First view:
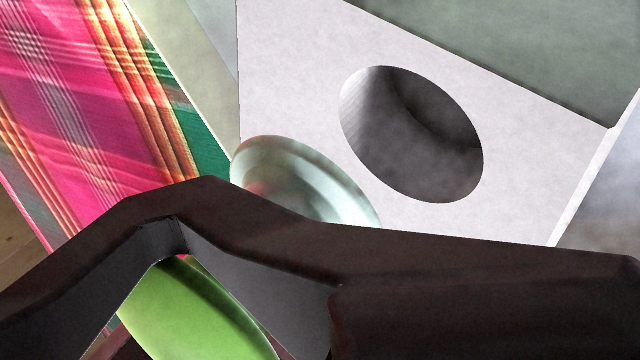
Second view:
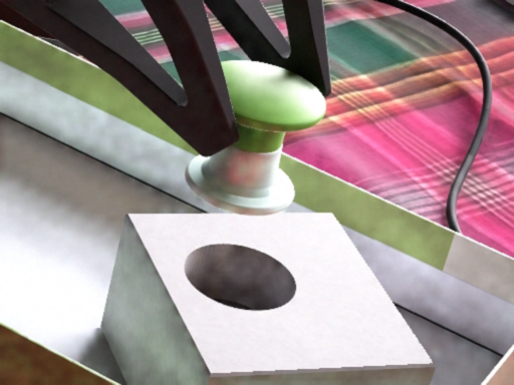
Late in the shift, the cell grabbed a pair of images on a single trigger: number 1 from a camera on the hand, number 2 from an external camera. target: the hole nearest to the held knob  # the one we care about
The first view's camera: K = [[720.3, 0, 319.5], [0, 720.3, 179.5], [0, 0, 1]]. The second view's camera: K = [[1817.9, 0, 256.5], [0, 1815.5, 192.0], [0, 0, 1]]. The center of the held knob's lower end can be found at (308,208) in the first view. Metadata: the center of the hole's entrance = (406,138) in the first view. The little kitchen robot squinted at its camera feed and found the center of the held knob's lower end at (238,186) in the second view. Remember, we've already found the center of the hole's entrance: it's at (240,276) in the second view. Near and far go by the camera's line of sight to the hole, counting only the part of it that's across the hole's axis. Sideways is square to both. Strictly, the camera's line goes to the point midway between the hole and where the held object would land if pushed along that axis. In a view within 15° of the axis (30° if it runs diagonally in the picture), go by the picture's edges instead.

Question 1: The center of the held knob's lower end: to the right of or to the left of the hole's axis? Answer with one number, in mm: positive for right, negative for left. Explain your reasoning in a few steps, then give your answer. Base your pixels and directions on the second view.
Leading end at (238,186), hole at (240,276)
Gap along the axis ≈ 31.9 mm
Pushed straight in, it lands at (214,279)
Its miss has a component of 23.7 px left
Scale that way ≈ 3.48 px/mm
Offset = 23.7 / 3.48 = 6.8 mm
Answer: -6.8

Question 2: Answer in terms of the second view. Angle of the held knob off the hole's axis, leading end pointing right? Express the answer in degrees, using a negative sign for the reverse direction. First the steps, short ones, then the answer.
Leading end at (238,186)
30 mm back along its center line: (262,92)
If it were straight, that would be at (263,93)
The difference has a component of 0.8 px left
At about 3.72 px/mm, that's 0.8 / 3.72 = 0.2 mm
Its back end leans asin(0.2 / 30) = 0° that way
Answer: 0

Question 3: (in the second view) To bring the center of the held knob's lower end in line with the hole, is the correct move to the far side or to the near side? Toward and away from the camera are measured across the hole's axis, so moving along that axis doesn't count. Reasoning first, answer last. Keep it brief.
The second view: leading end at (238,186), hole at (240,276)
The first view: leading end at (308,208), hole at (406,138)
Let g be the gap along the axis, d the offset away from the second view's camera, and s the offset to the right in the second view
s ≈ -6.8 mm
In the second view it looks 24.0 mm out along the axis: 0.84 g + 0.54 d = 24.0
In the first view it looks -4.2 mm across the axis (right is positive): 0.99 d - 0.14 s = -4.2
Solving: g = 31.9 mm, d = -5.2 mm
Answer: Far side
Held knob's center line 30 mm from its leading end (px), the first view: (186,340)
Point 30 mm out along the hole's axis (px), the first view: (319,235)
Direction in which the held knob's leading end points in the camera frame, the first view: [0.57, -0.60, 0.55]
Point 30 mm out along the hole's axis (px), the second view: (263,189)
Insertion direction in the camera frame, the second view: [-0.22, 0.84, 0.50]
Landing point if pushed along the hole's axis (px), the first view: (407,104)
